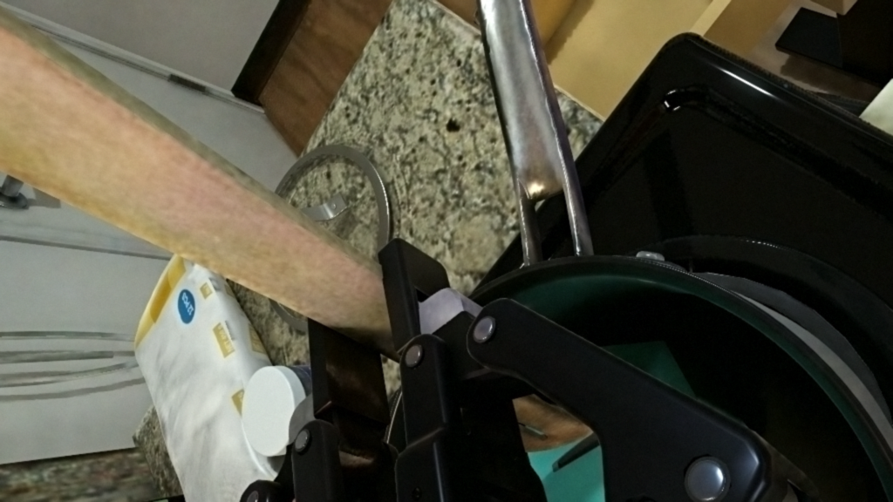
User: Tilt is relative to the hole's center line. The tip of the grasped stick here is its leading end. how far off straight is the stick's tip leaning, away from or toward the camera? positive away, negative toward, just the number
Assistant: +6°
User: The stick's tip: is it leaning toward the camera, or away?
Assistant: away
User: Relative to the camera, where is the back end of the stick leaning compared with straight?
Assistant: Toward the camera
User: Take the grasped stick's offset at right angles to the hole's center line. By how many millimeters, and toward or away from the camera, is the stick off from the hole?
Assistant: 1.6 mm away from the camera.
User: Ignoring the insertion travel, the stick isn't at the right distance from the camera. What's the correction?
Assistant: Bring it closer to the camera.
